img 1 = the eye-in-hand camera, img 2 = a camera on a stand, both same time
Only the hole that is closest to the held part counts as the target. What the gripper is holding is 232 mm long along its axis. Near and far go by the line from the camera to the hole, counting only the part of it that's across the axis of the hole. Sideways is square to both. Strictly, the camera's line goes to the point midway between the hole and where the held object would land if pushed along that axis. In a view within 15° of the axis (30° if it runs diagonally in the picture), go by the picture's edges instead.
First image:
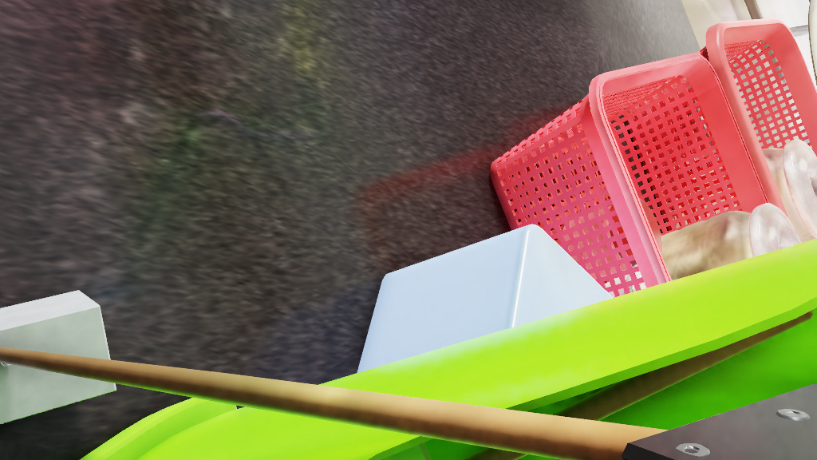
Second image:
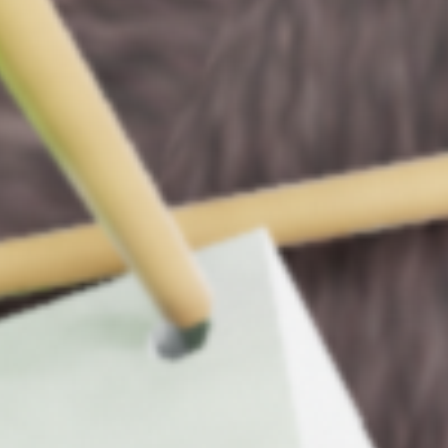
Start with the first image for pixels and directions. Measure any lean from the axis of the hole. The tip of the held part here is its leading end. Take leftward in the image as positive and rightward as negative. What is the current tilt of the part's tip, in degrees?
19°

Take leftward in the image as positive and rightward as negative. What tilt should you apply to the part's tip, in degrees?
-19°

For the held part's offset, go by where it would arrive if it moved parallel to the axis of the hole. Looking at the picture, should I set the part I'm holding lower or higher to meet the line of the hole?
lower

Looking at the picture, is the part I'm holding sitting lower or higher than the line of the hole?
higher

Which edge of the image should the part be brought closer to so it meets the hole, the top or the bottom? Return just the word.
bottom

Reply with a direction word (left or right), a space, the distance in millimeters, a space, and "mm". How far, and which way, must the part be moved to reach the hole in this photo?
right 1.5 mm

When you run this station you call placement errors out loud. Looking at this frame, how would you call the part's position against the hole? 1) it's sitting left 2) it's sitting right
1

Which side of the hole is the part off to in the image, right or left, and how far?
Left, 1.5 mm

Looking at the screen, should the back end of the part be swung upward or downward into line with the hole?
downward

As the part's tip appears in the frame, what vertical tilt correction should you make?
Tip tilted up
